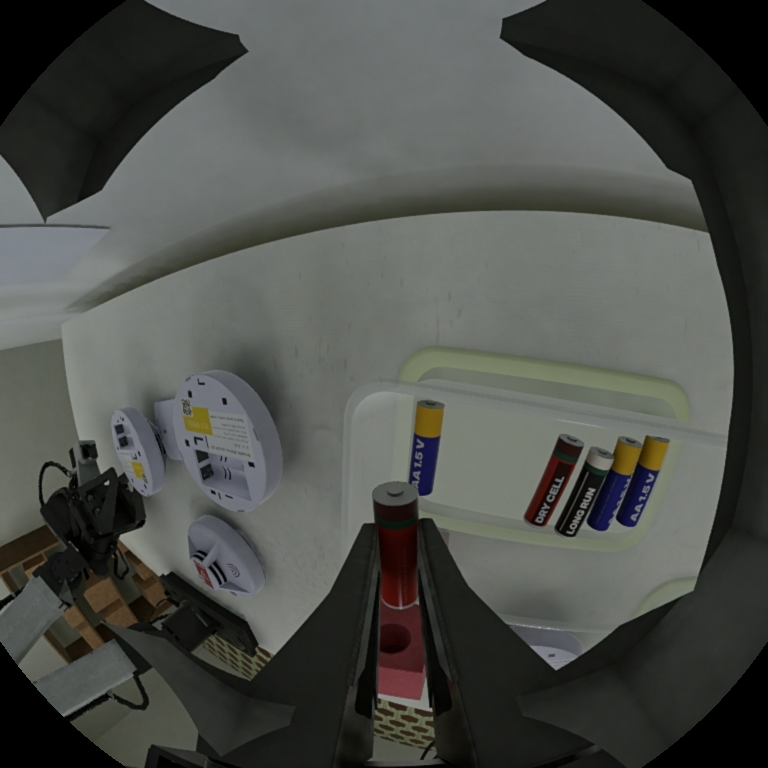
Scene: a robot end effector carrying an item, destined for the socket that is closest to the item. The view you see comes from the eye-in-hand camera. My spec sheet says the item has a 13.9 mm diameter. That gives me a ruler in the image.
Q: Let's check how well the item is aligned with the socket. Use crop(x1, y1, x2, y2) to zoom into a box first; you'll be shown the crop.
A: crop(270, 430, 520, 680)
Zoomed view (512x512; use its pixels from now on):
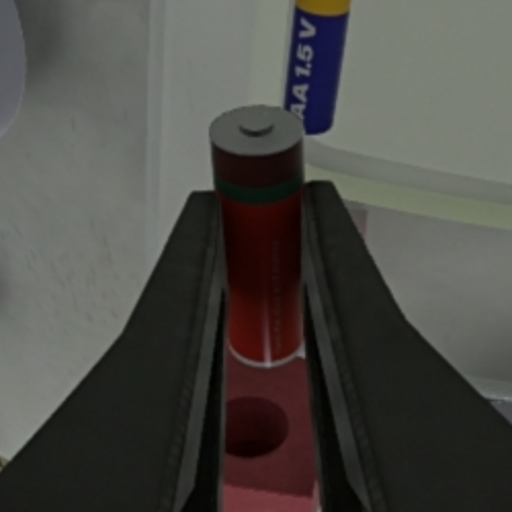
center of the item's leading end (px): (266, 339)
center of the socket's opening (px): (248, 426)
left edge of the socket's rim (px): (207, 427)
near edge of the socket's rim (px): (249, 457)
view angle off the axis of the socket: 33 deg
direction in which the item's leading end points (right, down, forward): [0.05, 0.97, 0.22]
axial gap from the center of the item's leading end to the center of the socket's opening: 26.9 mm
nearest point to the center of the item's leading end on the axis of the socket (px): (243, 351)
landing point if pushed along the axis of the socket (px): (268, 415)

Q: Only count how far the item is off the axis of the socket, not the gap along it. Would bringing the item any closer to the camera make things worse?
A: No
